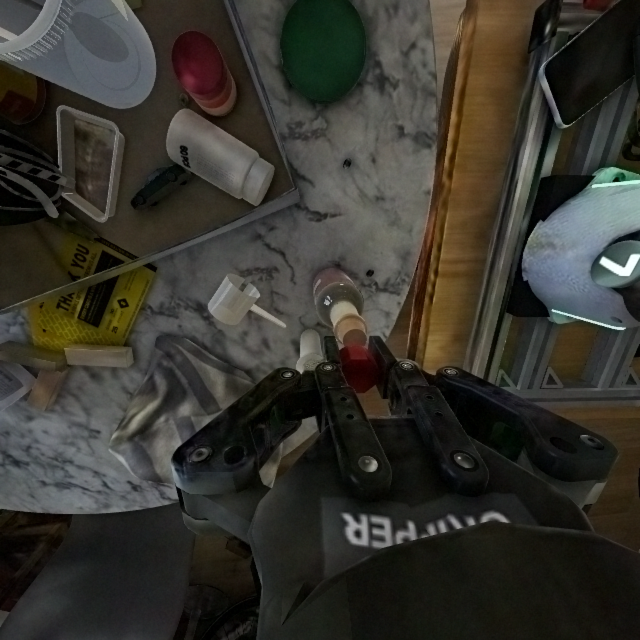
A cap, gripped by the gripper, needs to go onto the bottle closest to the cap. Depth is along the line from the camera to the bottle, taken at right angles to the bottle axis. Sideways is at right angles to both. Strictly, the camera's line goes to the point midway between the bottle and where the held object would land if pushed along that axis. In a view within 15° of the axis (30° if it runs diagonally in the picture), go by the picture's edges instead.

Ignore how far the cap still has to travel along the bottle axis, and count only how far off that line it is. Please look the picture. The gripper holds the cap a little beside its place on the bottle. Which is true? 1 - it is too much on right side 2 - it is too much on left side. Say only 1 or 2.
2
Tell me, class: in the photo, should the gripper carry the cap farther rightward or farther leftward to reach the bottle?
It should carry it farther rightward.
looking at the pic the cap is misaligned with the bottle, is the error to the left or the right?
to the left
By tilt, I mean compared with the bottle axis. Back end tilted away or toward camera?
away
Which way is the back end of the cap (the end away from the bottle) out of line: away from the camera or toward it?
Away from the camera
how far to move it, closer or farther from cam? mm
farther, 4 mm
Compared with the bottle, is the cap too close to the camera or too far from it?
Too close
